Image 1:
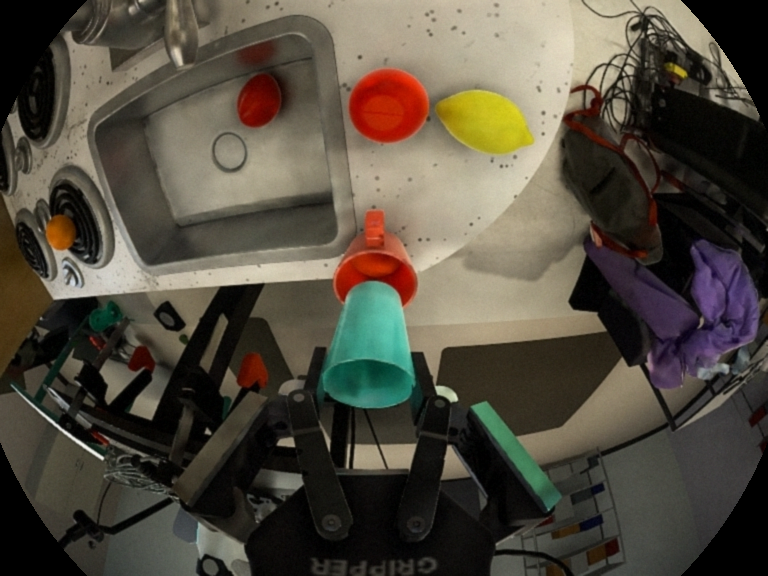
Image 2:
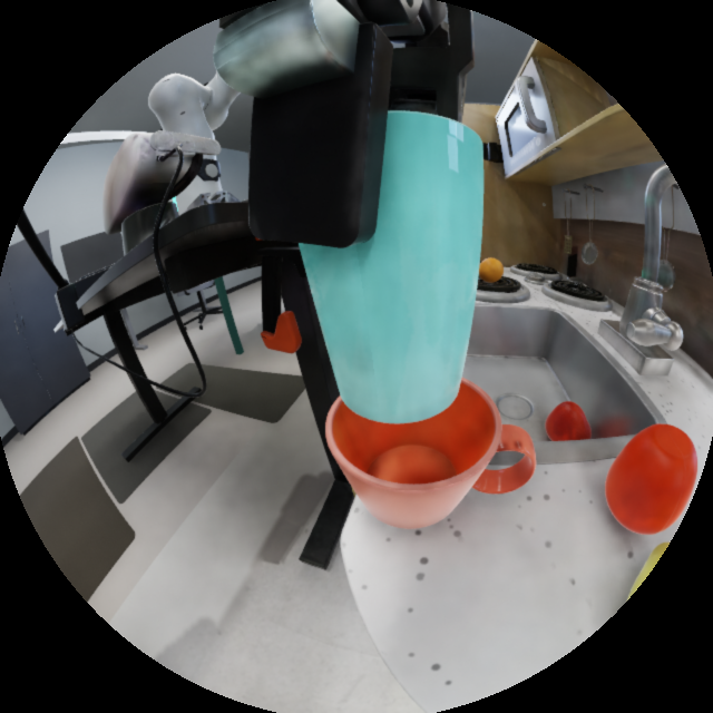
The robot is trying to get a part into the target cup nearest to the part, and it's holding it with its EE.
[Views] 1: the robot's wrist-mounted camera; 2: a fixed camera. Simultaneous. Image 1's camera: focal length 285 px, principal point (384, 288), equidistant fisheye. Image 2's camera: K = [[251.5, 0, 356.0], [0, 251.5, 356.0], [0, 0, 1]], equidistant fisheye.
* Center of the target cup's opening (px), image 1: (375, 286)
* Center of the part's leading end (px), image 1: (373, 302)
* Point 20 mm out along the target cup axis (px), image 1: (374, 306)
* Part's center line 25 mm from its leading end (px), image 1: (371, 329)
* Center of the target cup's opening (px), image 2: (414, 413)
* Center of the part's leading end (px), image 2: (399, 384)
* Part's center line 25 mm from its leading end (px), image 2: (395, 306)
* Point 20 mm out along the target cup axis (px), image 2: (414, 359)
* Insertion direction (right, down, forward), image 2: [0.12, 0.88, 0.46]
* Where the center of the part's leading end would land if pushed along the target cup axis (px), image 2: (400, 409)
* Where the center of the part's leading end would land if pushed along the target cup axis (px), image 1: (373, 292)

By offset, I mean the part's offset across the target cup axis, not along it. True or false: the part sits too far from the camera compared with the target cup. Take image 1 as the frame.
True

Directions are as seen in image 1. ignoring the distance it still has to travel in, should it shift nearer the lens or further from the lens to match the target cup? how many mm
nearer the lens, 5 mm

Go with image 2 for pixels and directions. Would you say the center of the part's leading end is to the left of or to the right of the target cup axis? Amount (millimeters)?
5 mm left
